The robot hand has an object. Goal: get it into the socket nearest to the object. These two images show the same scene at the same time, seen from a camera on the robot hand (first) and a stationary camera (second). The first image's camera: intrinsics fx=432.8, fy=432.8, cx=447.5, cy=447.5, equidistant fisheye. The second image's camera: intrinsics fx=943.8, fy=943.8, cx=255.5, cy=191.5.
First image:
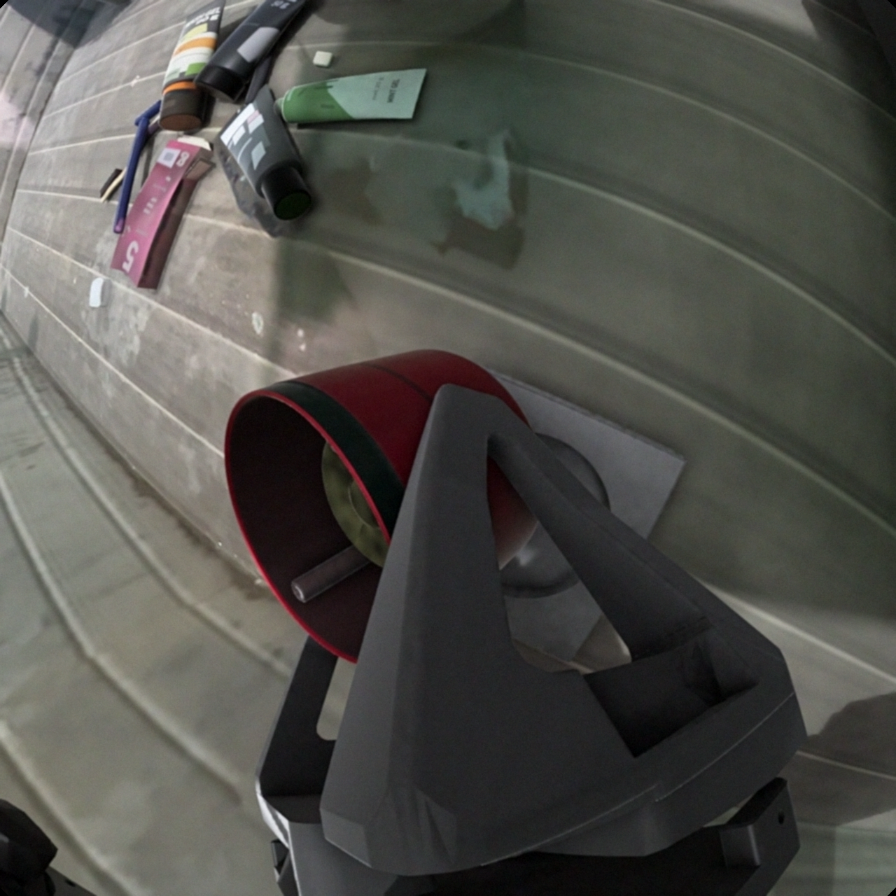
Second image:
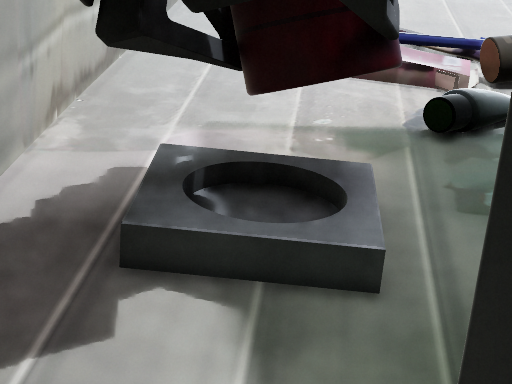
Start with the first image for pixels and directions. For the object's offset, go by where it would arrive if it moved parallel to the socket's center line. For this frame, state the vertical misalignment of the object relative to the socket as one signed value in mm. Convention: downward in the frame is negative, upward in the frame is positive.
+28.6 mm
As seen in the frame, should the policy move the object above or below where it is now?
Below
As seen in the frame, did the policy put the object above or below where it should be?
Above
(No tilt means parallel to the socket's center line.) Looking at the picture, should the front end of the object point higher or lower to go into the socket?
lower
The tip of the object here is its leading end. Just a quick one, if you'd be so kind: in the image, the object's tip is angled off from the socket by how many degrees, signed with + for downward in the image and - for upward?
-10°
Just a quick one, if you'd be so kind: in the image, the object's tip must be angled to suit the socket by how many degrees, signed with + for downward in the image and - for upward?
+10°
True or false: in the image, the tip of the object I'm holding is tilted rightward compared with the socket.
True
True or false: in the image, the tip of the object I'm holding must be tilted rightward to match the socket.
False
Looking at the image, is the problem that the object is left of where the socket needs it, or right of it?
It's left of it.
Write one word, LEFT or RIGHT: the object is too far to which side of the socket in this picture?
LEFT
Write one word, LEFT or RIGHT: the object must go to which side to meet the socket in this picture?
RIGHT
